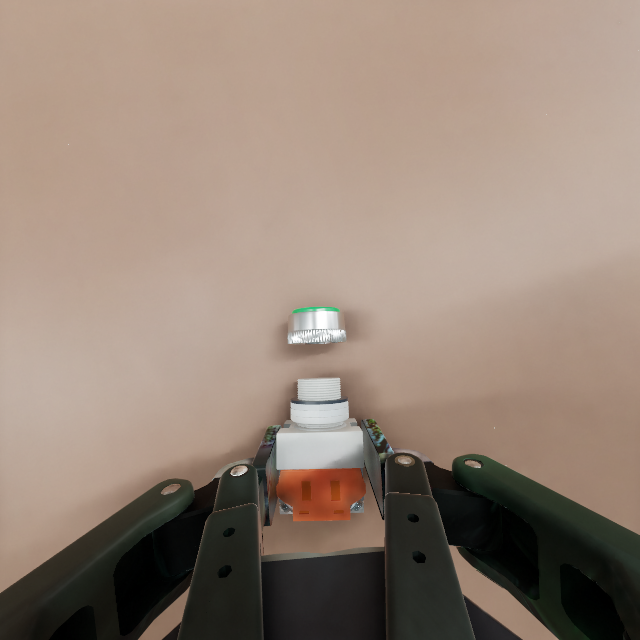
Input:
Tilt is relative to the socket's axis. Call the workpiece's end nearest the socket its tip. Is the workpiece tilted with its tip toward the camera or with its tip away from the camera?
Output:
It's tilted 4° with its tip away from the camera.
